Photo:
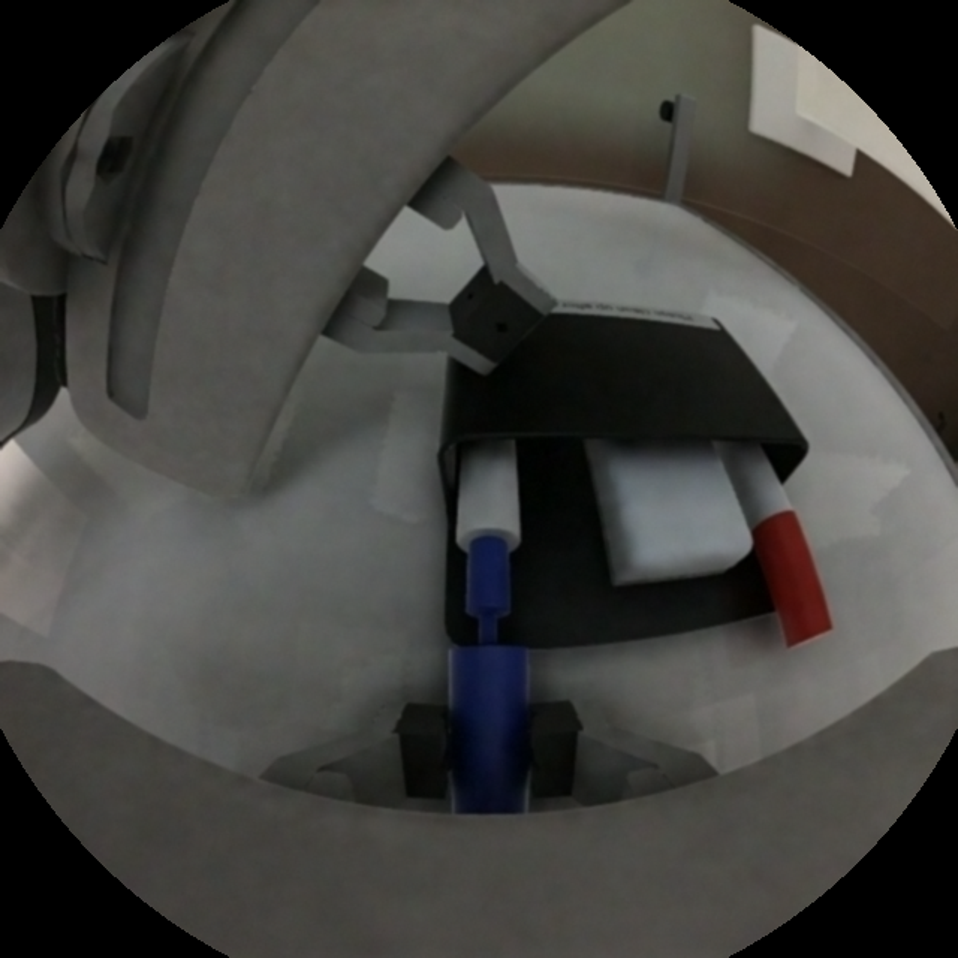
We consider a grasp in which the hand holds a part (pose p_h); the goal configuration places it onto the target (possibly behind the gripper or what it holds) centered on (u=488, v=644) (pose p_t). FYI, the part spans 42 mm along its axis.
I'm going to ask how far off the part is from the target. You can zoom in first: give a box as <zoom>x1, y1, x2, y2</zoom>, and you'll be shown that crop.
<zoom>410, 600, 600, 790</zoom>
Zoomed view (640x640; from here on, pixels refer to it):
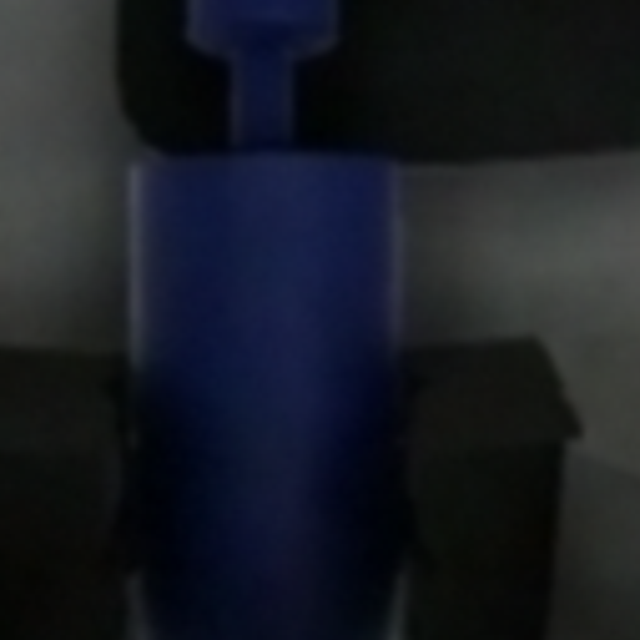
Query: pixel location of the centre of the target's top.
(262, 149)
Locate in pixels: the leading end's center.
(264, 169)
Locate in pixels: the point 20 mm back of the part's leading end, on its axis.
(267, 441)
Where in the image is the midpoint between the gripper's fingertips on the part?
(265, 423)
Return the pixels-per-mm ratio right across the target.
13.9
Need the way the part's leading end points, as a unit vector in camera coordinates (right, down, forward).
[0.00, -0.84, 0.54]
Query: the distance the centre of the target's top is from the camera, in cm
9.3 cm
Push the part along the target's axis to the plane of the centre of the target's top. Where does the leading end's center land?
(264, 148)
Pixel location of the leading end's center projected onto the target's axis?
(262, 169)
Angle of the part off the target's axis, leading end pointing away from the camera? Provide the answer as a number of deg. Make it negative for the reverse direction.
-4
